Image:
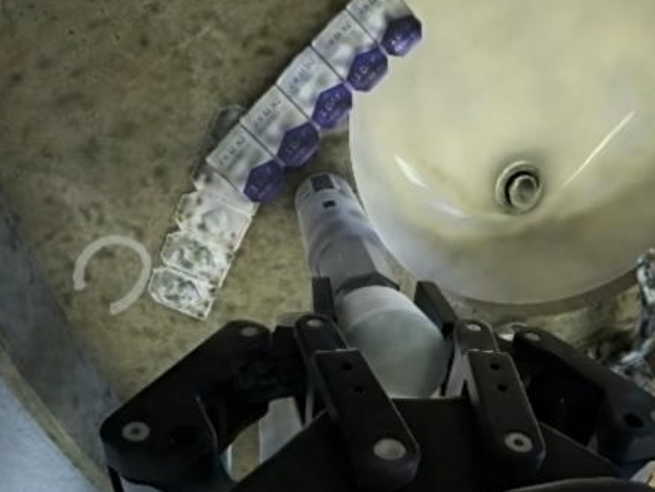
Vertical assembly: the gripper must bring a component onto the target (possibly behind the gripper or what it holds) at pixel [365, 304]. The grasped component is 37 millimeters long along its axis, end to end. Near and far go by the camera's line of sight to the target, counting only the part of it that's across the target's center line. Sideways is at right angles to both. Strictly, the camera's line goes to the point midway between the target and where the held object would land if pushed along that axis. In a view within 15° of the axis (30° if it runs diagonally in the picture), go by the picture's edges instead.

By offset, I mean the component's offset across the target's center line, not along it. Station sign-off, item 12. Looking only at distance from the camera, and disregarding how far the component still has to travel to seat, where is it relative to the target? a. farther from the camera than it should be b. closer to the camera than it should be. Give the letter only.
a
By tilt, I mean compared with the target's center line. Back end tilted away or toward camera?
toward
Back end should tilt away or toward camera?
away
